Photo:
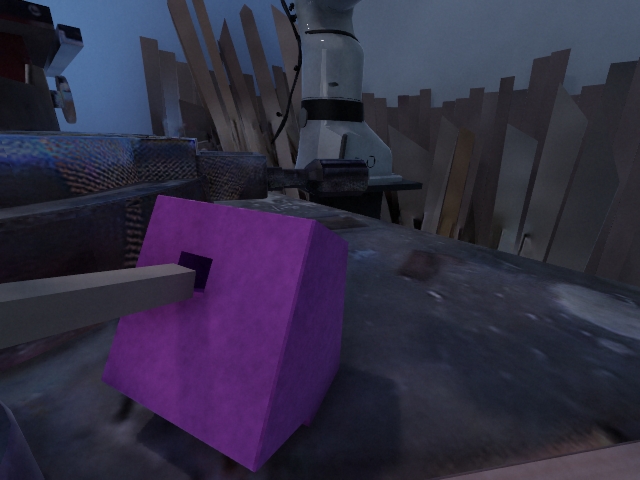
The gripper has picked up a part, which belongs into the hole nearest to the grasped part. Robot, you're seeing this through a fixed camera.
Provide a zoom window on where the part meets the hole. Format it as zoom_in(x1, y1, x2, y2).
zoom_in(30, 140, 270, 380)
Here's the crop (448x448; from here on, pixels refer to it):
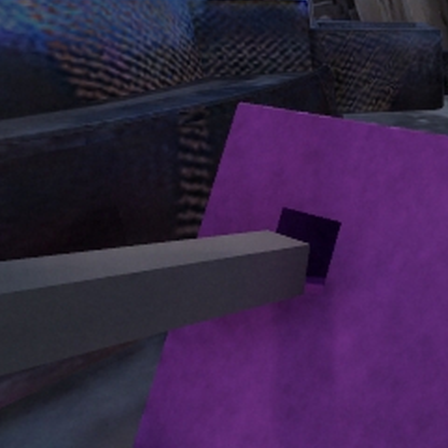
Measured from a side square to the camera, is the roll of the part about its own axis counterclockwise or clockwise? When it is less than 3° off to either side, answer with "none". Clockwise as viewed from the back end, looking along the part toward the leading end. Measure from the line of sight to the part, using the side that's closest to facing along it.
Clockwise
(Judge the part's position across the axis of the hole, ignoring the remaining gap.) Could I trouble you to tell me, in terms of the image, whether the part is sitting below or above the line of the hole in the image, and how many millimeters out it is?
Below, 2 mm
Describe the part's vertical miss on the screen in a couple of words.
Too far down
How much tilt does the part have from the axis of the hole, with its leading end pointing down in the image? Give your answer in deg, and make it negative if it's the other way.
-12
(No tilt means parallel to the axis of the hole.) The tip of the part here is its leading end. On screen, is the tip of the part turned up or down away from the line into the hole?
up
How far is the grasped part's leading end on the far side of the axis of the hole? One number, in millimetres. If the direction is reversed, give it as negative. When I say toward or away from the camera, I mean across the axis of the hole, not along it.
0
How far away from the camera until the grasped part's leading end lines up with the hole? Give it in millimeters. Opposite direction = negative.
0
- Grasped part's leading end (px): (285, 261)
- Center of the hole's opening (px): (301, 249)
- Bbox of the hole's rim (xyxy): [263, 207, 341, 295]
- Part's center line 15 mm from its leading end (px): (169, 283)
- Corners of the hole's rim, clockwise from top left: (283, 207), (341, 222), (321, 295), (263, 275)
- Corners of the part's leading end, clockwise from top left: (267, 230), (310, 244), (303, 294), (261, 278)
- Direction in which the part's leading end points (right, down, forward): [0.39, -0.03, 0.92]
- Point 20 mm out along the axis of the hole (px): (155, 236)
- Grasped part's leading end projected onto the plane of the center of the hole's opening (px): (299, 262)
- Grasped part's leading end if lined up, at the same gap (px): (287, 248)
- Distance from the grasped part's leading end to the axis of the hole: 2 mm
